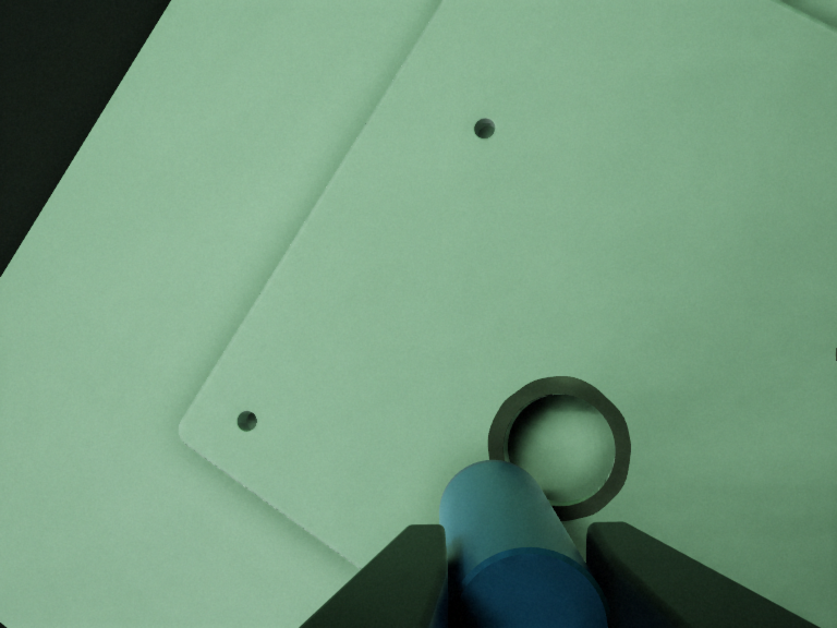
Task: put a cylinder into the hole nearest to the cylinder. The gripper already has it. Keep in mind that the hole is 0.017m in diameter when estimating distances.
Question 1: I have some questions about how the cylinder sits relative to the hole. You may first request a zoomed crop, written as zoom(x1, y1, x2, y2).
zoom(260, 158, 730, 628)
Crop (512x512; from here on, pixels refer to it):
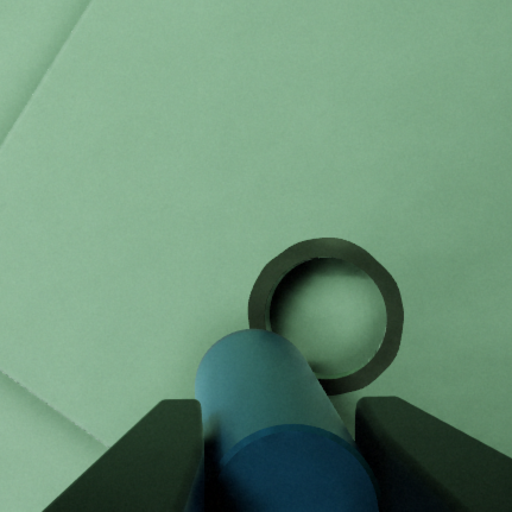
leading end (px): (253, 386)
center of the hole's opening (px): (324, 317)
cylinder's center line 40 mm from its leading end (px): (282, 479)
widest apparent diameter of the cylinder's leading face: 118 px
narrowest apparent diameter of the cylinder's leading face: 116 px
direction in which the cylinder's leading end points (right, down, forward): [0.01, -0.01, 1.00]
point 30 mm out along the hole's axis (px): (312, 329)
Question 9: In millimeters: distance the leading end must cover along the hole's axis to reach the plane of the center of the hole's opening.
Can't tell exactly when looking along the axis: about 0 to 10 mm. A look from the side would settle it.
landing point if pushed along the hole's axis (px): (257, 382)
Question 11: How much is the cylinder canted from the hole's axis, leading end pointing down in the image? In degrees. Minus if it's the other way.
-7
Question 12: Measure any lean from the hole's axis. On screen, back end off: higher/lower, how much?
Lower, 7°
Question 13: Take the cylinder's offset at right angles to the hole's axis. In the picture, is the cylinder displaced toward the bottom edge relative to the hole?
Yes
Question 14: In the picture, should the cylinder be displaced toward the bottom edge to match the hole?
No
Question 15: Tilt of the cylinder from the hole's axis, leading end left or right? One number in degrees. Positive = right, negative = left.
-10
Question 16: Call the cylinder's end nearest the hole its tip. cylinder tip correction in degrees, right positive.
10
